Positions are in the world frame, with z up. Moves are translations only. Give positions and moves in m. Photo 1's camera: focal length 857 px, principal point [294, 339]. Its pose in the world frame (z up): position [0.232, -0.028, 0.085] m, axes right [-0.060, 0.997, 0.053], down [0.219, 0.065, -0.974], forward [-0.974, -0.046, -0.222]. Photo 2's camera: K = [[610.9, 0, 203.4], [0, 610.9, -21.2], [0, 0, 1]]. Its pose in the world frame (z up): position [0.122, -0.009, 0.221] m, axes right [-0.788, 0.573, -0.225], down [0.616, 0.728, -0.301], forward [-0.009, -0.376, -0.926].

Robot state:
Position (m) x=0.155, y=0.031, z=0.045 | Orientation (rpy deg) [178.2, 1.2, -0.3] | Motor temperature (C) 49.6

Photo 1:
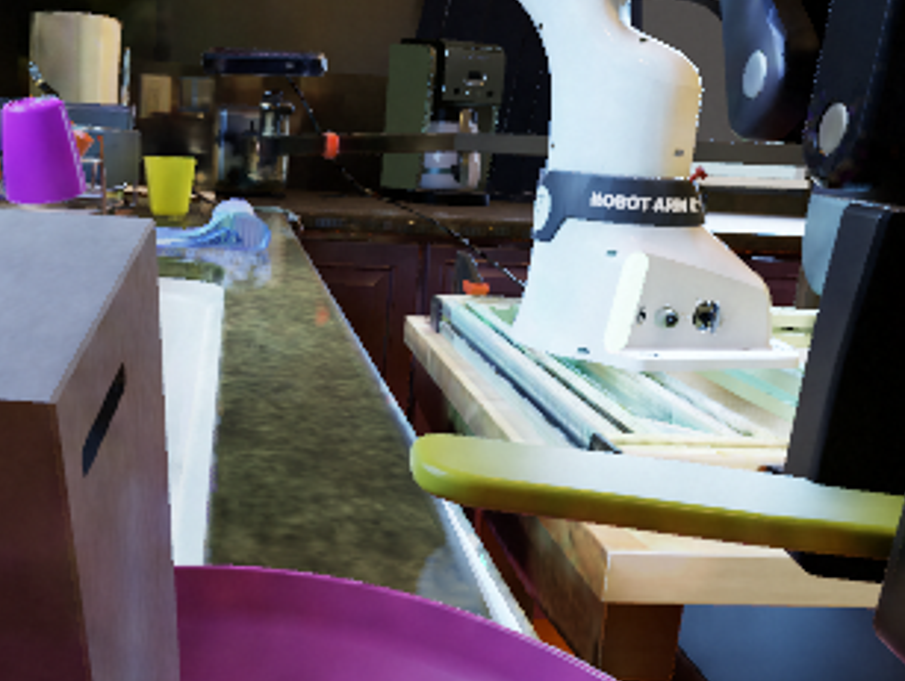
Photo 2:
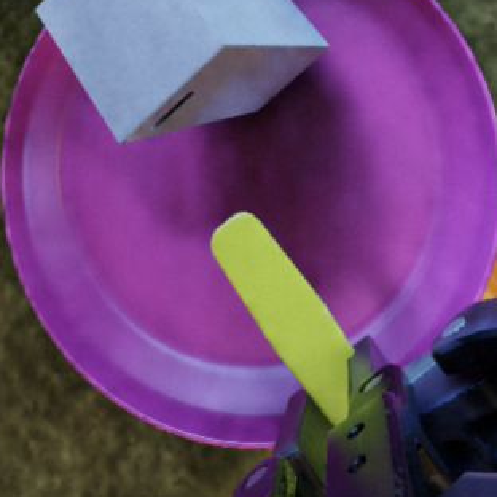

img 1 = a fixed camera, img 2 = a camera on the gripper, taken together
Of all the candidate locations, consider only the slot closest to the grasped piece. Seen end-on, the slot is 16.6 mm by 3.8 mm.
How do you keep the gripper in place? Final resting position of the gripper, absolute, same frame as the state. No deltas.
x=0.155, y=0.031, z=0.045
